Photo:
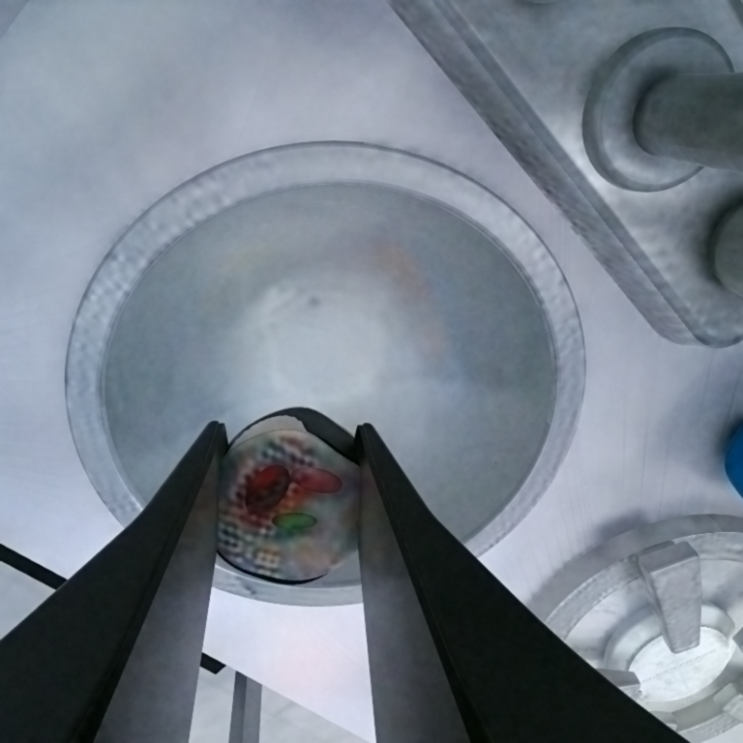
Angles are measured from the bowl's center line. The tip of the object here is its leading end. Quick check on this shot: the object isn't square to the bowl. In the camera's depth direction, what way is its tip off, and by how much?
Away from the camera, 7°
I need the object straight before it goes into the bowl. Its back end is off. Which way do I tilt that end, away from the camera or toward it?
Away from the camera.
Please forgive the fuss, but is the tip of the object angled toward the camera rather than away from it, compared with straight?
No
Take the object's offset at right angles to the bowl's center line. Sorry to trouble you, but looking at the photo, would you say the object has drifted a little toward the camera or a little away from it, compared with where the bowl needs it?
toward
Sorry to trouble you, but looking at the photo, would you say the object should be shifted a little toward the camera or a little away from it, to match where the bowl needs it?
away
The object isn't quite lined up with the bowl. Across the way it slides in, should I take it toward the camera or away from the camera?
away
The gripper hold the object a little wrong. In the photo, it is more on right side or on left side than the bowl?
Left side
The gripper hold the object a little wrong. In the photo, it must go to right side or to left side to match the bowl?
Right side
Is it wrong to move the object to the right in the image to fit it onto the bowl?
No
